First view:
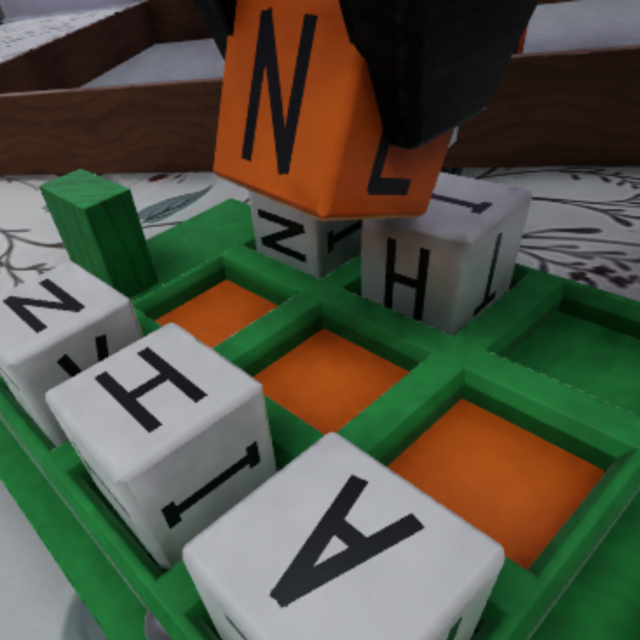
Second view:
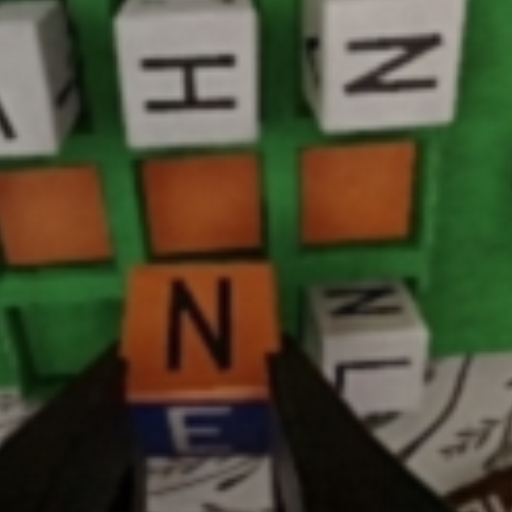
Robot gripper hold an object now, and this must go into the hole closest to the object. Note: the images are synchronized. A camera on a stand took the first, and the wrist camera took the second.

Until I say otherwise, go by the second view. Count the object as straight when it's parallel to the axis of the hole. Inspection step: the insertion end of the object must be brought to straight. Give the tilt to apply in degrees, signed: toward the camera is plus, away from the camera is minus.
-21°

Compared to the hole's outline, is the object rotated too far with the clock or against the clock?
with
